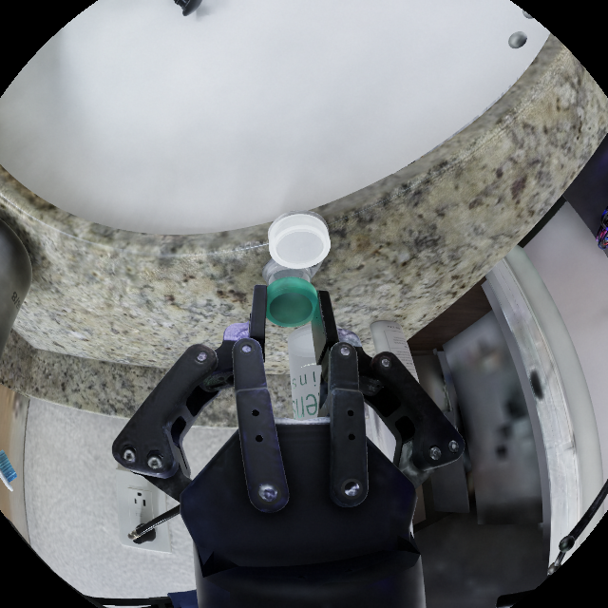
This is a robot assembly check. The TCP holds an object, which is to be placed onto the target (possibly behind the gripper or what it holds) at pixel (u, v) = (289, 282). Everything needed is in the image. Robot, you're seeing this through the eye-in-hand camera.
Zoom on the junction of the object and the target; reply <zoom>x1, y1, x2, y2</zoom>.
<zoom>260, 250, 360, 350</zoom>
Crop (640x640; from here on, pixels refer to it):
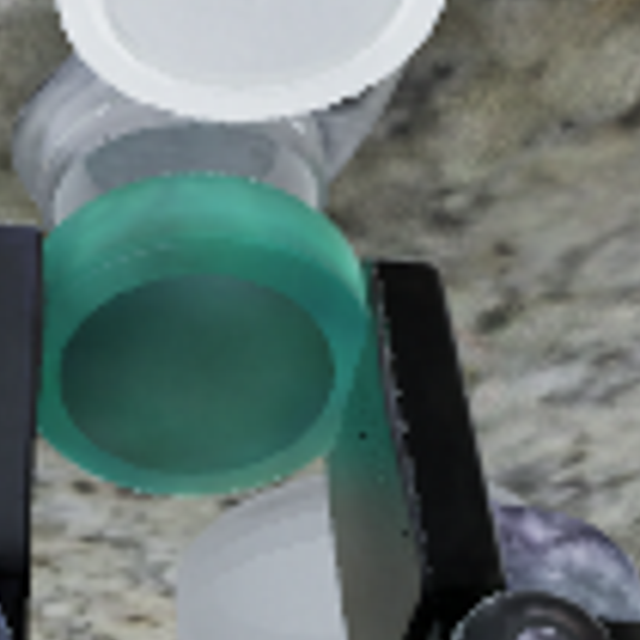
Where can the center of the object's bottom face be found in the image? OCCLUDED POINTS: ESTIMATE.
[193, 309]
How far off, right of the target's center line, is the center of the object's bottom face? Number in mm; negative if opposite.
0.0
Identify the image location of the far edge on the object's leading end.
[202, 430]
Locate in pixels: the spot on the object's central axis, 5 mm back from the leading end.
[195, 347]
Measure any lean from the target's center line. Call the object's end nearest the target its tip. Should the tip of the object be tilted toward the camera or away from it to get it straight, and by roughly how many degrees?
Toward the camera, 15°
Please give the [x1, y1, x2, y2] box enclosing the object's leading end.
[20, 170, 365, 431]
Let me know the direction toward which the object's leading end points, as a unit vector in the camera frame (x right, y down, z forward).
[-0.08, -0.68, 0.73]
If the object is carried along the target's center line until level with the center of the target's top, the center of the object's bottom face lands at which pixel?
[185, 210]
